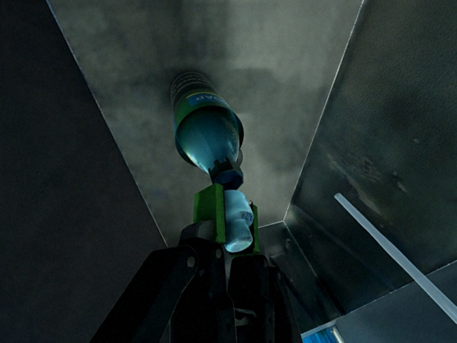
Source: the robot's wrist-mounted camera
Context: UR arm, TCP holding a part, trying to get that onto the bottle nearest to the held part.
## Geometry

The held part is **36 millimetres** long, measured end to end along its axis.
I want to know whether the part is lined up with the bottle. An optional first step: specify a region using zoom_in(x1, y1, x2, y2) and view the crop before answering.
zoom_in(140, 130, 280, 270)
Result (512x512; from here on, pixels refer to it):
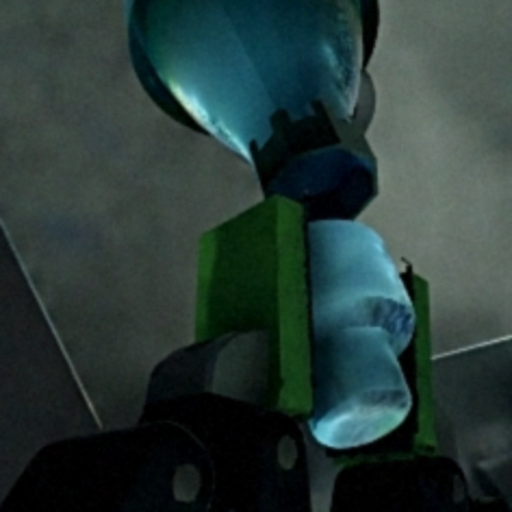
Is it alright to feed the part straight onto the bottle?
No. Shift the part 8.9 mm right and 6.5 mm closer to the camera. Then guide it straight on.
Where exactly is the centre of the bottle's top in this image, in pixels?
[323, 192]
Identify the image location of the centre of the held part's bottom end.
[311, 272]
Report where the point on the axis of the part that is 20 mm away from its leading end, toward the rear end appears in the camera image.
[338, 348]
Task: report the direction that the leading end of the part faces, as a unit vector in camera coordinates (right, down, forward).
[-0.29, -0.62, 0.73]
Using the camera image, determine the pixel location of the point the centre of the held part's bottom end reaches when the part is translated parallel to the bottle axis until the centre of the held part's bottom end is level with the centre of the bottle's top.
[294, 223]
